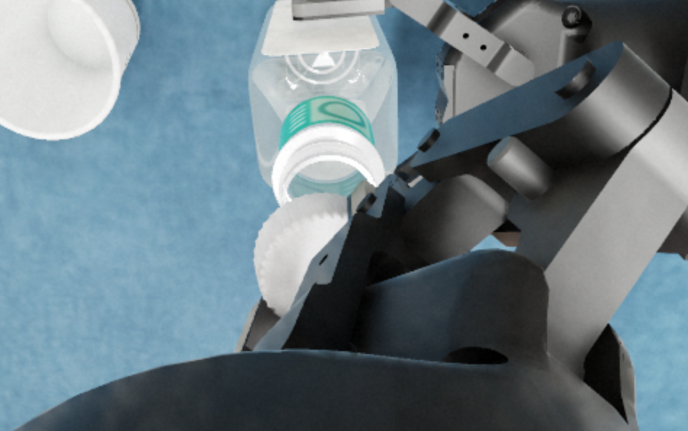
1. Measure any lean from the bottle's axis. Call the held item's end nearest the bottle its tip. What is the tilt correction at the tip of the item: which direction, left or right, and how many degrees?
Right, 11°
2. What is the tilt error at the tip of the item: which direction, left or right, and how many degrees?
Left, 11°
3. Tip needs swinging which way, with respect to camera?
Toward the camera.
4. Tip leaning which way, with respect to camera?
Away from the camera.
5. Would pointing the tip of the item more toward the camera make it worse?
No
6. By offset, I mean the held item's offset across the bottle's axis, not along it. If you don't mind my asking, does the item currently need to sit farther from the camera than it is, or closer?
closer
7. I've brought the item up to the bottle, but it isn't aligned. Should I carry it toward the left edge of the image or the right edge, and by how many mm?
The right edge, 4 mm
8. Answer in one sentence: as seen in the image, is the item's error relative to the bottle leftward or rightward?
Its error is leftward.
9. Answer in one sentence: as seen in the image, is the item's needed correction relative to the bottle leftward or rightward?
Its needed correction is rightward.
